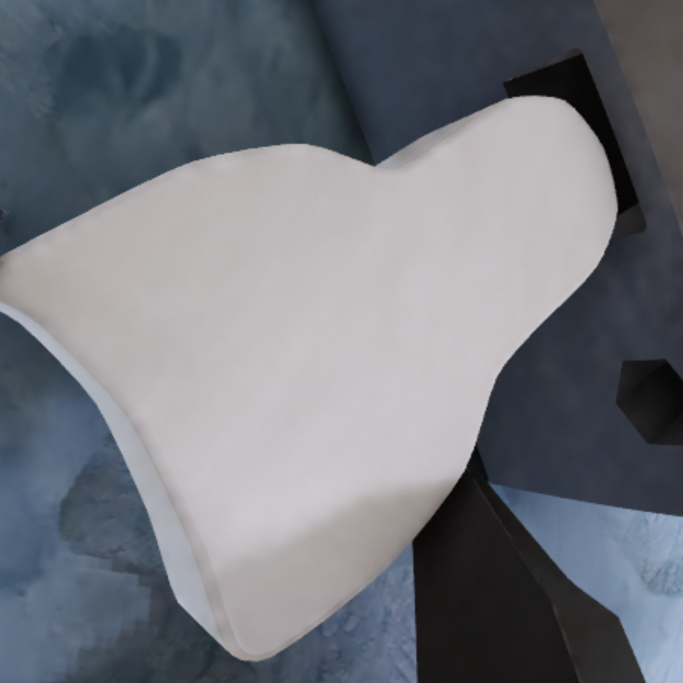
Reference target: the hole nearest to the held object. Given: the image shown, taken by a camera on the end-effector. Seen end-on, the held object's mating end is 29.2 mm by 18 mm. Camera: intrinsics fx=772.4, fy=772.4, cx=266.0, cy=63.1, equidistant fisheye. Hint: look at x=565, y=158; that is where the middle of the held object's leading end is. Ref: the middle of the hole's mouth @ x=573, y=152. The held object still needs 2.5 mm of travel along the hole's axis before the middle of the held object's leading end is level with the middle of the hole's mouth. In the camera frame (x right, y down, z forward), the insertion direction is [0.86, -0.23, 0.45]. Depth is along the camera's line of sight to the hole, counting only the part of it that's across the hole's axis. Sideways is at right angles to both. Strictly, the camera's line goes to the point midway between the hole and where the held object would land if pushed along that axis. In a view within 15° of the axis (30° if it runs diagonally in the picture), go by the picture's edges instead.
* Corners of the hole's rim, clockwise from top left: x=502, y=82, x=579, y=45, x=649, y=230, x=564, y=247
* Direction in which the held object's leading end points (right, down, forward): [0.79, -0.35, 0.50]
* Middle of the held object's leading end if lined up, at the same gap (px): x=563, y=157
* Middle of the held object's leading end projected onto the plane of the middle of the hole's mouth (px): x=574, y=153

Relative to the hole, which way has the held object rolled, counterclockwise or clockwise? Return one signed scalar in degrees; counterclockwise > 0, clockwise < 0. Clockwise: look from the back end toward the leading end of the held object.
0

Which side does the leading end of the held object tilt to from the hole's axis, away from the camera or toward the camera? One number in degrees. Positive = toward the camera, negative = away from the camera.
-1

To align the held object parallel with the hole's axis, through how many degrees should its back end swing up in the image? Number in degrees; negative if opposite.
8

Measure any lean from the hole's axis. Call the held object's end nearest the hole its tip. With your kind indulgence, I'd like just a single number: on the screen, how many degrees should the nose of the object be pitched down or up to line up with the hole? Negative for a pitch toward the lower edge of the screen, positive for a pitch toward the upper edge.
-8°

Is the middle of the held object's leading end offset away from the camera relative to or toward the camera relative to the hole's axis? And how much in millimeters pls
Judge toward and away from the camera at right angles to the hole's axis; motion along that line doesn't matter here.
Toward, 0.3 mm

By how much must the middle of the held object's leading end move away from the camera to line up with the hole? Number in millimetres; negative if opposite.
0.3
